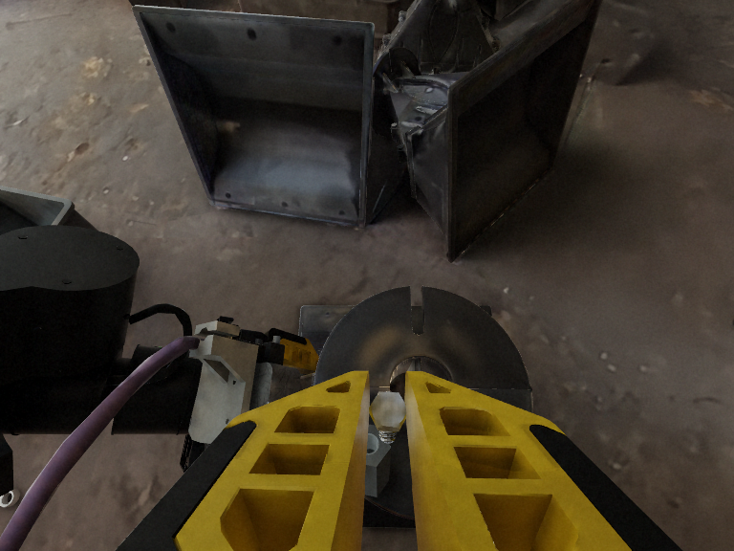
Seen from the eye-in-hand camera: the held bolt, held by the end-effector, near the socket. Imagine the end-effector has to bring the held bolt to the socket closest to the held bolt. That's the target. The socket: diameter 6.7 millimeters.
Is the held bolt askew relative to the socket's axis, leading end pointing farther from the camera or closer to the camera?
Farther

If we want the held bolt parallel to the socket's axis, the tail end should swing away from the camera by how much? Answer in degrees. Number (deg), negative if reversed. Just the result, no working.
5

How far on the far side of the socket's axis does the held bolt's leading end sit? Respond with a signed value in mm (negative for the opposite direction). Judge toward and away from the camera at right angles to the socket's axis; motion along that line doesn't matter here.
-3.3

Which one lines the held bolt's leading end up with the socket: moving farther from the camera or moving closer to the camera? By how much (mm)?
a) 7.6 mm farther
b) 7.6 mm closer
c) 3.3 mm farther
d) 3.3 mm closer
c
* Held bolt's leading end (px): (387, 434)
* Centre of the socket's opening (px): (368, 443)
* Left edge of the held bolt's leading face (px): (379, 434)
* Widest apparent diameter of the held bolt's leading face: 19 px
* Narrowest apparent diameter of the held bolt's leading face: 17 px
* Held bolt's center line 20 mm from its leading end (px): (388, 413)
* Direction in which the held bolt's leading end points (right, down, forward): [0.04, 0.67, 0.74]
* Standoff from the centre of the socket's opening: 17.1 mm
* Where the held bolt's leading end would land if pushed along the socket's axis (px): (387, 453)
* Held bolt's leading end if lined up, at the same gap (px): (367, 424)
